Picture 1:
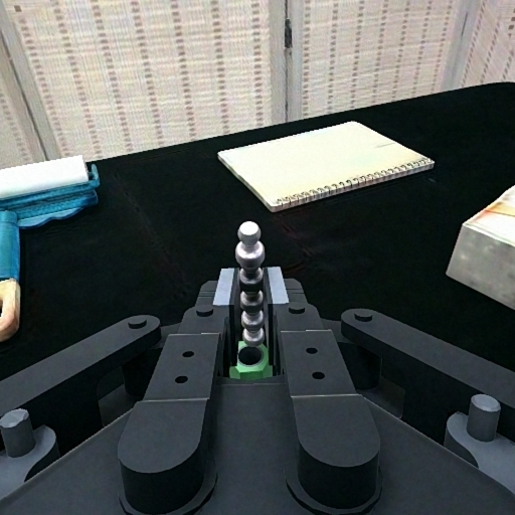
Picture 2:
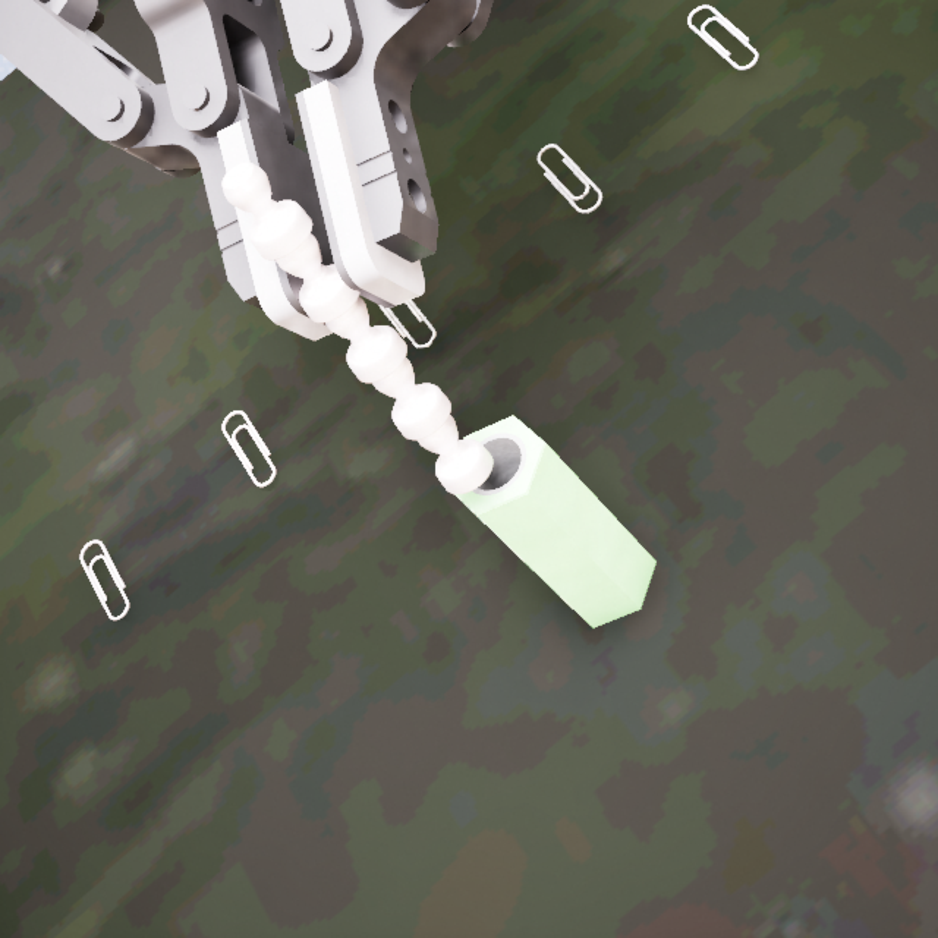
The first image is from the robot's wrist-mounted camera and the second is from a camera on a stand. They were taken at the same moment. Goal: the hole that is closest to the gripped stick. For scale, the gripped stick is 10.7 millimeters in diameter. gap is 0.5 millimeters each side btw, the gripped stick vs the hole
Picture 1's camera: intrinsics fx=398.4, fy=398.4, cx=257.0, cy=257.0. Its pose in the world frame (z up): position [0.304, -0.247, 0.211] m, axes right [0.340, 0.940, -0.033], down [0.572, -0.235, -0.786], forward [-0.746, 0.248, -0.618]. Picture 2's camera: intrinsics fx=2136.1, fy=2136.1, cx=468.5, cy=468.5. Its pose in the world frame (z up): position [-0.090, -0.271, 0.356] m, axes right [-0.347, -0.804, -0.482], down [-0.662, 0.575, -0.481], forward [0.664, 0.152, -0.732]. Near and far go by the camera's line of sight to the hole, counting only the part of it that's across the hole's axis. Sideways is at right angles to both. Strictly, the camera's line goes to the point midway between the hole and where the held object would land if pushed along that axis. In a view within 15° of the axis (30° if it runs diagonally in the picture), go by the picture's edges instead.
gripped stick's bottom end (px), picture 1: (253, 337)
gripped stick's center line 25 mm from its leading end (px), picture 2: (401, 386)
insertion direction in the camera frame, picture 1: [0.03, 0.79, 0.62]
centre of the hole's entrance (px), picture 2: (494, 463)

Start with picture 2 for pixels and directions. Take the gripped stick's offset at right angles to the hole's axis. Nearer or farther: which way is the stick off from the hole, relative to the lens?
Nearer
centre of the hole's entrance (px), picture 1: (249, 355)
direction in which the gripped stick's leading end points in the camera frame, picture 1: [0.01, 0.63, 0.78]

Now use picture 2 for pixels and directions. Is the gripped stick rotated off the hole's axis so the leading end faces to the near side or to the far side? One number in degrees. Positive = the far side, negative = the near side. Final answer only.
-11

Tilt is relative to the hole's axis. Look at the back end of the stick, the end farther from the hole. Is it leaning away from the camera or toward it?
Away
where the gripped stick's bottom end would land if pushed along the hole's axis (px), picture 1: (254, 346)
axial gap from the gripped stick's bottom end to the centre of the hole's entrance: 0.0068 m
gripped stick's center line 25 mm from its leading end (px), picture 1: (252, 310)
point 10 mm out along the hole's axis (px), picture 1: (248, 342)
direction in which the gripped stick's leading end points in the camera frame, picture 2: [0.50, 0.64, 0.58]
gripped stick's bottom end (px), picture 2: (469, 474)
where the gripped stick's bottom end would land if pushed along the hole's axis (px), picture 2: (486, 490)
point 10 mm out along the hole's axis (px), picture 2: (469, 438)

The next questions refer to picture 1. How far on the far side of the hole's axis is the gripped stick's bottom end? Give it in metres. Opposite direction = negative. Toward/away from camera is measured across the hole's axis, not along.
0.0054

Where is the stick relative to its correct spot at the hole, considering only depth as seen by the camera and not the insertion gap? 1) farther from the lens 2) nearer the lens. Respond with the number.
1
